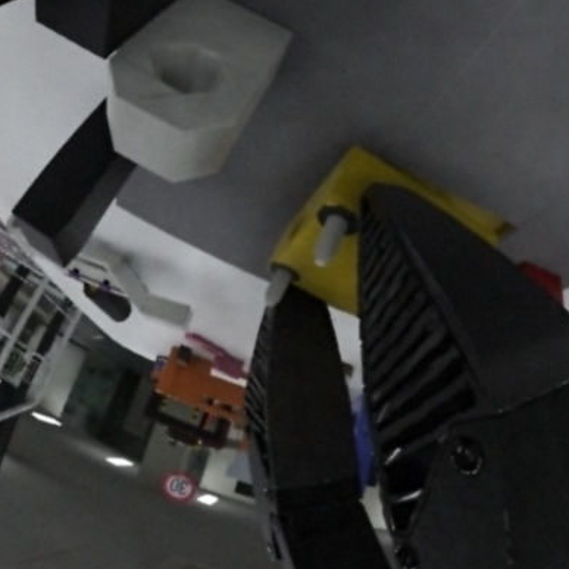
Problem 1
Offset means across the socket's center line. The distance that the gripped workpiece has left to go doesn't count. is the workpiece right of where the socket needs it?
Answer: no
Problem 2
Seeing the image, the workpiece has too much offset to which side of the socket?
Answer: The left
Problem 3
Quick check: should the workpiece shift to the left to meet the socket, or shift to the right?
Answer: It should shift to the right.
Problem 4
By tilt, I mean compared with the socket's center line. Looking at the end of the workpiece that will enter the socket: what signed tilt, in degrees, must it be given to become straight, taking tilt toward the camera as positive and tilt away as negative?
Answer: 2°
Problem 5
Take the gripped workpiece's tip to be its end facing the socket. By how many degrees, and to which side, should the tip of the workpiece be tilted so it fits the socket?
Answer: 7° to the left
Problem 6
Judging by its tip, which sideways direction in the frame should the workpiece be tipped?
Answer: Left
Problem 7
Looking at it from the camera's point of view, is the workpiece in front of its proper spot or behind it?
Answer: front
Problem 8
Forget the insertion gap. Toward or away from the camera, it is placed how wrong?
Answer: Too much toward the camera
